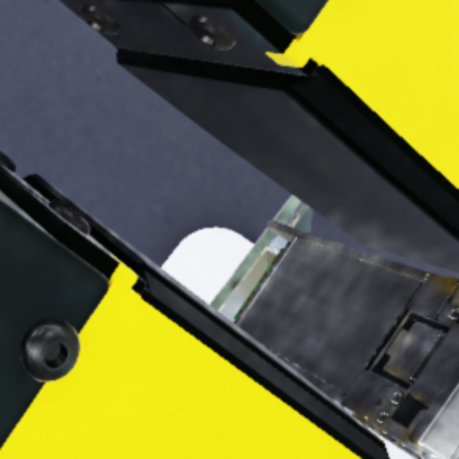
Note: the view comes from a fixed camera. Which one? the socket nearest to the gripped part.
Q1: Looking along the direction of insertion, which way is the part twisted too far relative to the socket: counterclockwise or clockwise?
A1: counterclockwise
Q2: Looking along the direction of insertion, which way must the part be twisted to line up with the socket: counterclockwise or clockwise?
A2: clockwise
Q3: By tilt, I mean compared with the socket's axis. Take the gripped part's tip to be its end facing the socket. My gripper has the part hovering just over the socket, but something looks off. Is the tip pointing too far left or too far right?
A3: Too far left.
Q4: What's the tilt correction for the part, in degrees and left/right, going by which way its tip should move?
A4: 19° right
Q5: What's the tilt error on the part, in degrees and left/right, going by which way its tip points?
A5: 19° left
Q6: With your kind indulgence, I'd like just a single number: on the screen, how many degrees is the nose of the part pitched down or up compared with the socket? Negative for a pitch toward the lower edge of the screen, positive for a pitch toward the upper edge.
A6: +20°
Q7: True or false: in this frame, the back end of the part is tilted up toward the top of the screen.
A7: False
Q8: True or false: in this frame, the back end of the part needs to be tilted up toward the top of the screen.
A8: True
